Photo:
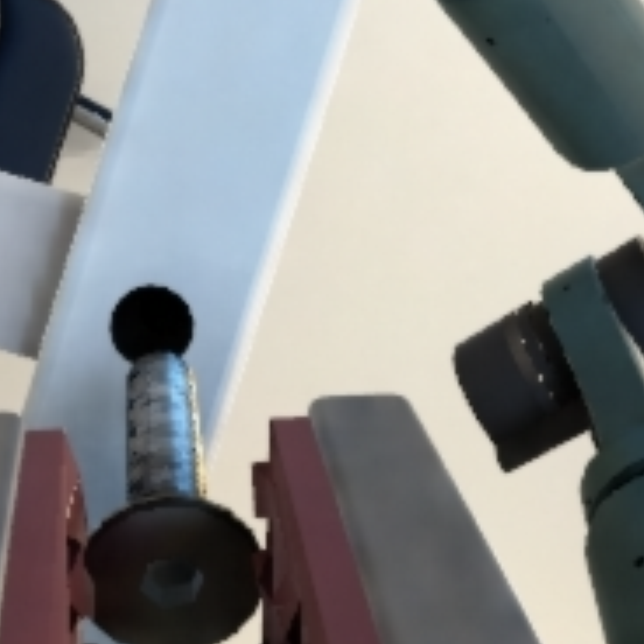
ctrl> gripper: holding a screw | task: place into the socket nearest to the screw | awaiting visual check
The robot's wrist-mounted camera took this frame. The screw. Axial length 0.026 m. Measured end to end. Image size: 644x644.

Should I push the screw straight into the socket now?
Not yet. Tilt the screw's rear end 20 deg up in the image, pivoting on its leading end. Shift the screw 1 mm left and 3 mm up in the image. Then guide it straight in.
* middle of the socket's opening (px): x=151, y=327
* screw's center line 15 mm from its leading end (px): x=166, y=484
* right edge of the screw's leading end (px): x=194, y=378
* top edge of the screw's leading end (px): x=160, y=348
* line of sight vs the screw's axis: 25 deg
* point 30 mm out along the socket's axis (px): x=144, y=357
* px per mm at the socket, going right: 13.2
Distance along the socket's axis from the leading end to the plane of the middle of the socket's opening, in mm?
Unclear when looking along the axis: probably 4 to 16 mm. A side view would help.
